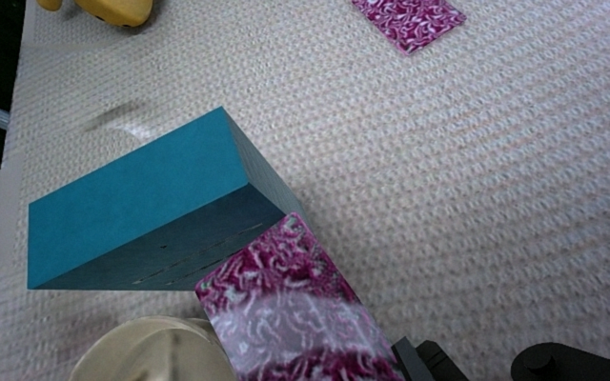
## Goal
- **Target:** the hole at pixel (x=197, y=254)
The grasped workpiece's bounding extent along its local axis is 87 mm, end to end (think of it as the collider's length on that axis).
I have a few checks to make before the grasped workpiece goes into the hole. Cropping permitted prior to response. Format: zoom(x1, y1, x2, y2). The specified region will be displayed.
zoom(50, 21, 410, 381)
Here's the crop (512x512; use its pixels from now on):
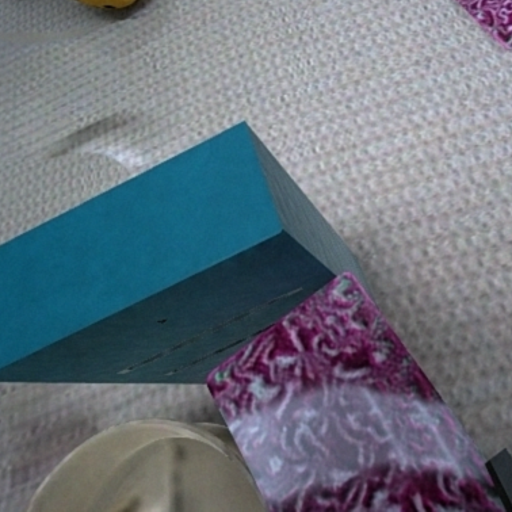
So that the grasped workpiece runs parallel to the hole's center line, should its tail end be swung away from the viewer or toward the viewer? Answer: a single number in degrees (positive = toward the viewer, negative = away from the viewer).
-4
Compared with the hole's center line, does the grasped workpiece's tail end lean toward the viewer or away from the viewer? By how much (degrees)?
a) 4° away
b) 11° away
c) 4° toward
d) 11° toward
c
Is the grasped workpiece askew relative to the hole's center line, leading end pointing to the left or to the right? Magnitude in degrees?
Left, 12°
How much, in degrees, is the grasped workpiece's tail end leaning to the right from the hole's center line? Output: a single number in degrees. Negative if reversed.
12
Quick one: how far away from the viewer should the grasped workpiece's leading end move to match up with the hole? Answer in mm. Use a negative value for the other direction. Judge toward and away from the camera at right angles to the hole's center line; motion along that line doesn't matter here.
6.0
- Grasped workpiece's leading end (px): [276, 322]
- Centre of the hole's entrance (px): [210, 331]
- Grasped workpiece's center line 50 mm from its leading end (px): [366, 473]
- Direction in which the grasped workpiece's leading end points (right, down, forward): [-0.56, -0.74, 0.37]
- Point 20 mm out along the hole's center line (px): [225, 393]
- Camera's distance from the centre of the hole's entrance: 14.0 cm
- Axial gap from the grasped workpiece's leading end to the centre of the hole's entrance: 5.7 mm
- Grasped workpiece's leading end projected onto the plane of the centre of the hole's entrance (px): [271, 306]
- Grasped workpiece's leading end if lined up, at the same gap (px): [214, 348]
